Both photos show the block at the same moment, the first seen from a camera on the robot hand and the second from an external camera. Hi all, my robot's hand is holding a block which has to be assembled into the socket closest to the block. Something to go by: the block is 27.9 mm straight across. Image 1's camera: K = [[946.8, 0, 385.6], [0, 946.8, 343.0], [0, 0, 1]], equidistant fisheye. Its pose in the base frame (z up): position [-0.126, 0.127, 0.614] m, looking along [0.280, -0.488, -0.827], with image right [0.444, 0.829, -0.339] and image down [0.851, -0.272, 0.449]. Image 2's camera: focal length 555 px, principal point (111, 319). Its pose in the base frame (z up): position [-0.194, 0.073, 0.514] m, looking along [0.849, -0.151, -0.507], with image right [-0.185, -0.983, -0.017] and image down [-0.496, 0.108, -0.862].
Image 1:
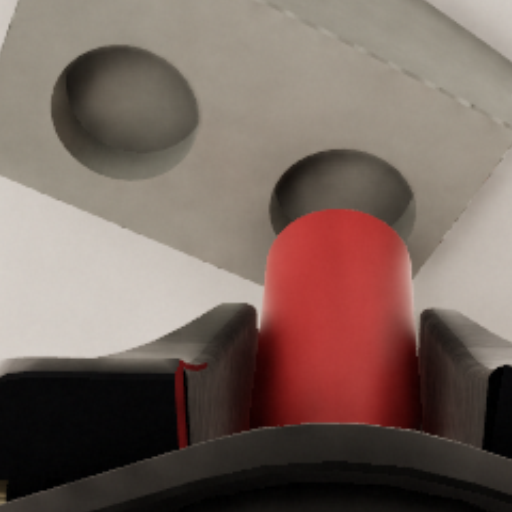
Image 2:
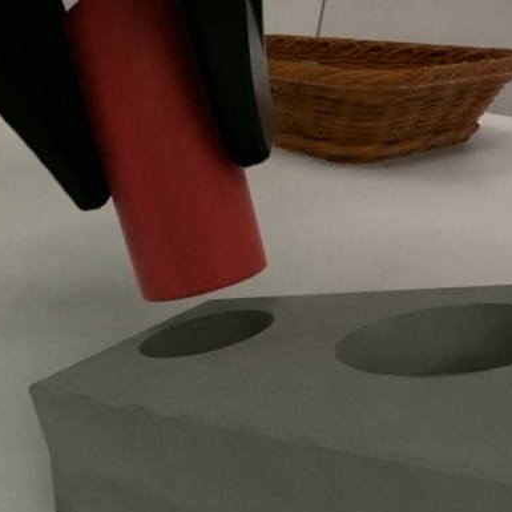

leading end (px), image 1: (338, 267)

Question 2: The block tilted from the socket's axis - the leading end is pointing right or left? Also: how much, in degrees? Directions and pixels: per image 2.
right, 1°
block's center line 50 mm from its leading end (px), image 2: (139, 45)
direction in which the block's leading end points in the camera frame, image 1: [-0.03, -0.66, 0.75]

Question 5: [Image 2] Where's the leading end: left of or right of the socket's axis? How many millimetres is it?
right, 2.5 mm

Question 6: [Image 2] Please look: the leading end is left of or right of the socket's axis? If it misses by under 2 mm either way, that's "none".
right
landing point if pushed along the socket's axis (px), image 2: (213, 322)
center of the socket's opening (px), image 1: (342, 212)
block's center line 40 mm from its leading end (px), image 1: (336, 415)
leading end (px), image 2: (203, 282)
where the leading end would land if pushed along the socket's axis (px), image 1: (340, 240)
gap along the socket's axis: 9.3 mm
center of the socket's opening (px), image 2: (204, 332)

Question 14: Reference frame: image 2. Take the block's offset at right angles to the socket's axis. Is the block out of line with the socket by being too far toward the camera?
No

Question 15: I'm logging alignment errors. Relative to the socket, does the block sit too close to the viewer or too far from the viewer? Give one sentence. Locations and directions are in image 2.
It sits too far from the viewer.
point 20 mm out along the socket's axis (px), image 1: (339, 273)
